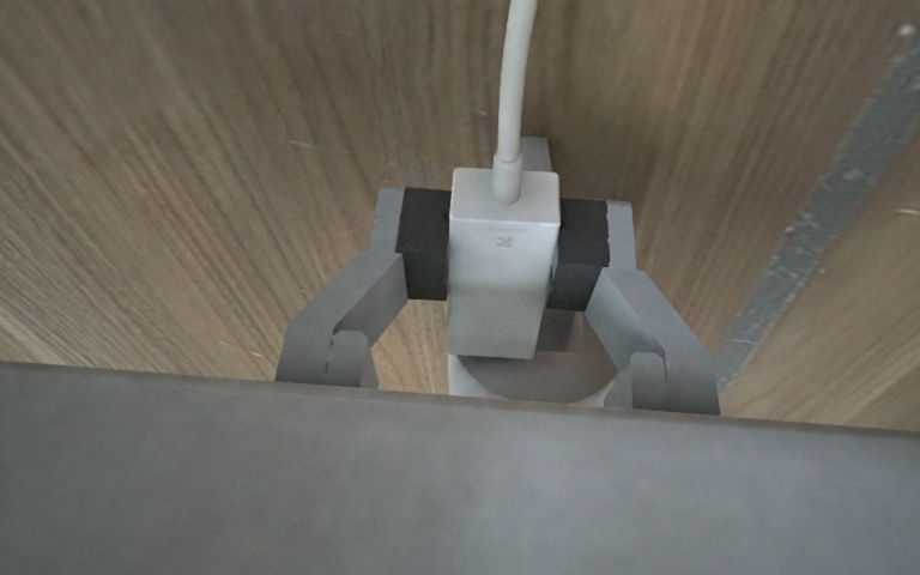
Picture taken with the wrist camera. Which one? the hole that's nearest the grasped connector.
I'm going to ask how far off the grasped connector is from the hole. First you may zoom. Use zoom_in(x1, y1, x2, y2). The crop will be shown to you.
zoom_in(330, 100, 700, 470)
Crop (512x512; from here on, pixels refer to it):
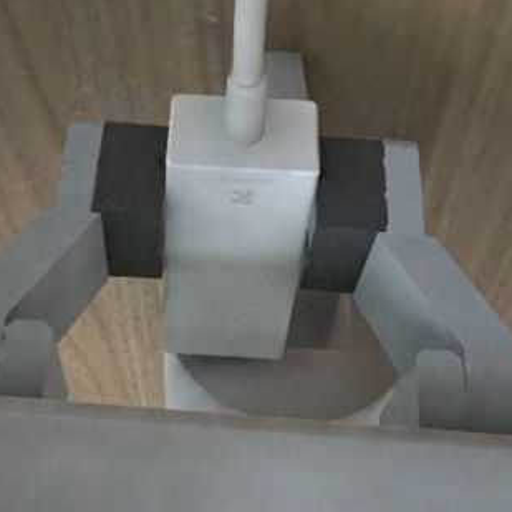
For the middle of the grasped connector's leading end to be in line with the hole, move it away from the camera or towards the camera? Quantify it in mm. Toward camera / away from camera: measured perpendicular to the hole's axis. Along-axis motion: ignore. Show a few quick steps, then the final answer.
Leading end at [224, 319], hole at [290, 307]
Gap along the axis ≈ 2.8 mm
Pushed straight in, it lands at [223, 327]
Its miss has a component of 29.8 px towards the camera
Scale that way ≈ 4.66 px/mm
Offset = 29.8 / 4.66 = 6.4 mm
So: 6.4 mm away
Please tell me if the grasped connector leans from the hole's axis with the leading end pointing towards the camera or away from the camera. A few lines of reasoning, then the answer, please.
Leading end at [224, 319]
50 mm back along its center line: [241, 124]
If it were straight, that would be at [239, 131]
The difference has a component of 7.9 px away from the camera
At about 5.57 px/mm, that's 7.9 / 5.57 = 1.4 mm
Its back end leans asin(1.4 / 50) = 2° that way, so its leading end points towards the camera
So: Towards
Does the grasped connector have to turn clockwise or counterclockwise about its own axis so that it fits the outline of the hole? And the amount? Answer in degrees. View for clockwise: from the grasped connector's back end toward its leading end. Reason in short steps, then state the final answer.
Across its leading end, its midline runs from [166, 316] to [282, 323]
Matched to the hole, that would run from [166, 317] to [282, 321]
So it's rolled about 1° clockwise
So: 1 deg counterclockwise
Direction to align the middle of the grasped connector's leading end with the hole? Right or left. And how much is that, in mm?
11.6 mm right
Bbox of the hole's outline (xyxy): [229, 266, 354, 350]
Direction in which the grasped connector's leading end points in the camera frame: [-0.01, 0.58, 0.81]
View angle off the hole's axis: 32 deg
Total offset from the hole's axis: 13.3 mm
